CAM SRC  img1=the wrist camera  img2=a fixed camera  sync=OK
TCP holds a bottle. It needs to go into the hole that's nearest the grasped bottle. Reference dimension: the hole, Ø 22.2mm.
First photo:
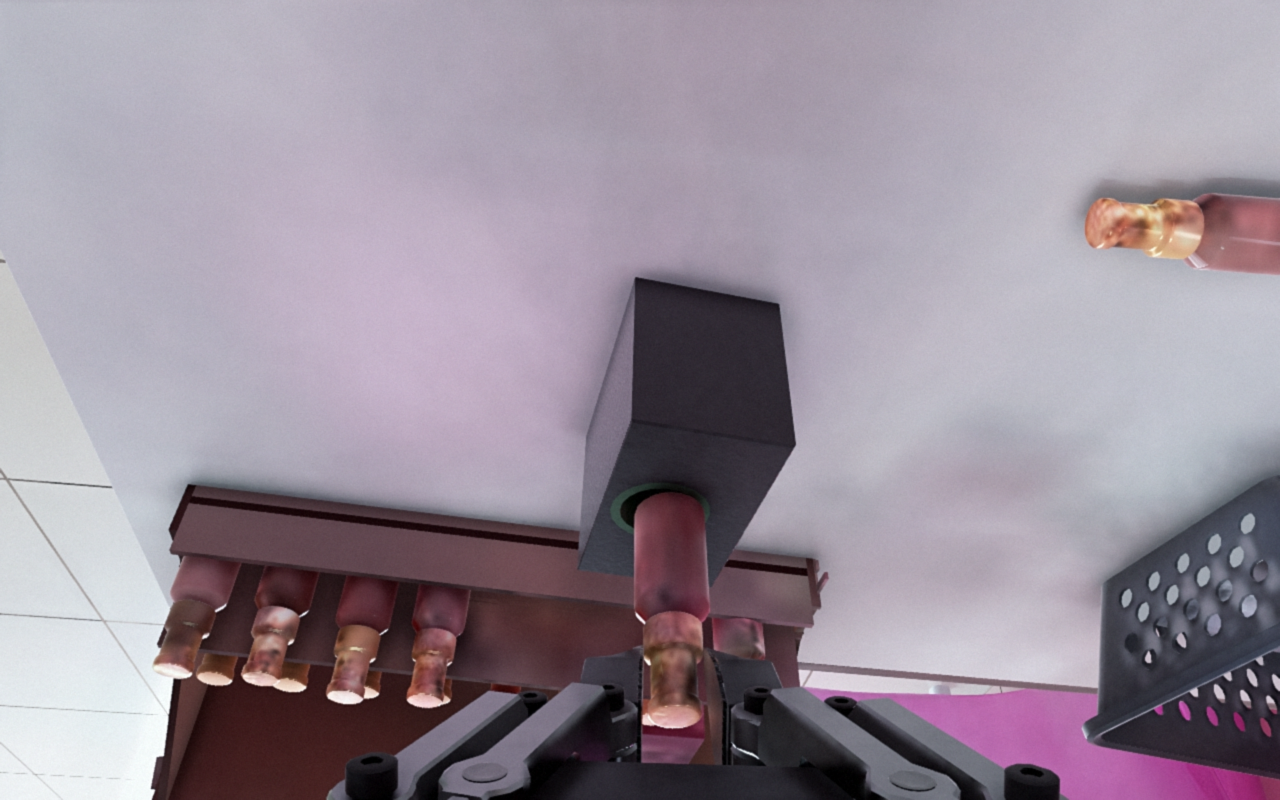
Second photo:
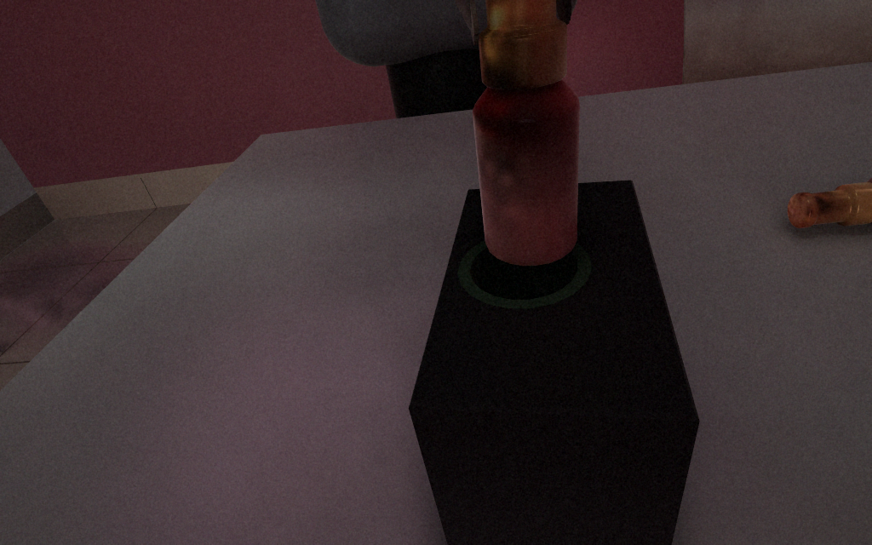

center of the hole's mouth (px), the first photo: (660, 511)
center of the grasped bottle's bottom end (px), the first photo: (669, 509)
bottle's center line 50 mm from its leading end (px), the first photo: (675, 684)
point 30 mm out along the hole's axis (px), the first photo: (659, 610)
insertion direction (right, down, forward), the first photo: [0.02, -0.76, 0.65]
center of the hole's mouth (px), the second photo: (522, 265)
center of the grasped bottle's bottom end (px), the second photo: (530, 246)
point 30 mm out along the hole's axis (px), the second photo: (513, 126)
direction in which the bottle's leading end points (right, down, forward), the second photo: [0.14, 0.82, 0.55]
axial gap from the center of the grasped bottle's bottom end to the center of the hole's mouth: 2 mm
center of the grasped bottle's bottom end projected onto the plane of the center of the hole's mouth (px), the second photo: (531, 253)
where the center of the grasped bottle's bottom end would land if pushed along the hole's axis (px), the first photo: (669, 504)
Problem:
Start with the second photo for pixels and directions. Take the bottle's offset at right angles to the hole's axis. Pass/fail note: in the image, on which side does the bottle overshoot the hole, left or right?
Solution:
Right
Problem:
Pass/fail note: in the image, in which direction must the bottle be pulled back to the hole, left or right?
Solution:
Left
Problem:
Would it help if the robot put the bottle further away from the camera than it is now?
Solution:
No
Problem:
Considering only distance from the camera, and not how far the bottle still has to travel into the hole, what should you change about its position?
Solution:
Move it closer to the camera
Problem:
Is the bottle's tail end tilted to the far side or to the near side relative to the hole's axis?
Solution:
far side
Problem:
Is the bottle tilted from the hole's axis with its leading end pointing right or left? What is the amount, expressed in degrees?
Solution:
left, 1°
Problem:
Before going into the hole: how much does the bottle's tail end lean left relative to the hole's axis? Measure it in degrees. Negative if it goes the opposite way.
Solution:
-1
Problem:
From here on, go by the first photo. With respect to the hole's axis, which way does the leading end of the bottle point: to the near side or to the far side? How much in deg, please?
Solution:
far side, 1°
